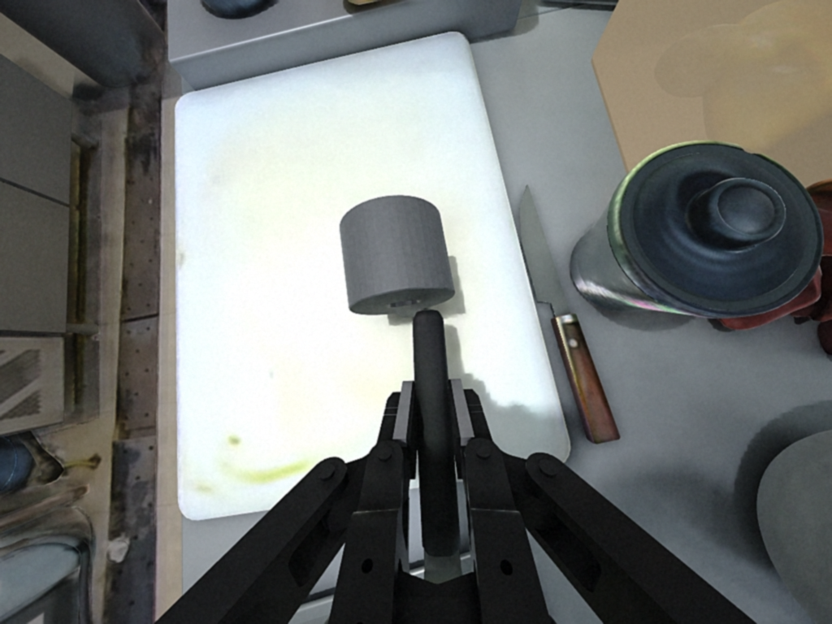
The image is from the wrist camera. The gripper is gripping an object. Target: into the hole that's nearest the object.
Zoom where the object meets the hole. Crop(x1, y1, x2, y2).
crop(350, 240, 550, 440)
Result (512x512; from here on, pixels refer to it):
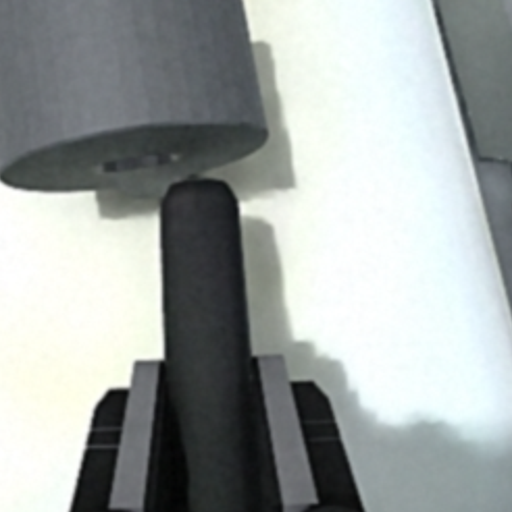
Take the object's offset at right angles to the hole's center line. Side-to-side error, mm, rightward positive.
12.9 mm
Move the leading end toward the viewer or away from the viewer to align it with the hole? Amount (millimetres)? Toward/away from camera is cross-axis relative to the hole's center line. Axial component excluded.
Can't tell exactly from this view: probably between 1.0 mm toward and 9.0 mm away. I'd look again from closer, or from another side.
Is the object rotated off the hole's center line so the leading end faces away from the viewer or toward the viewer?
away
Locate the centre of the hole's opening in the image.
[135, 163]
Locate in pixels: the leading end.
[197, 184]
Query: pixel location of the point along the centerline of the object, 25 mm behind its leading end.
[204, 296]
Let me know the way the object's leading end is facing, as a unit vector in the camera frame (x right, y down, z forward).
[-0.04, -0.91, 0.40]
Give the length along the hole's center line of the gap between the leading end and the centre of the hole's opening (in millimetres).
7.4 mm
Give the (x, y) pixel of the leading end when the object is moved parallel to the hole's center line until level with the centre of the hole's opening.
[191, 151]
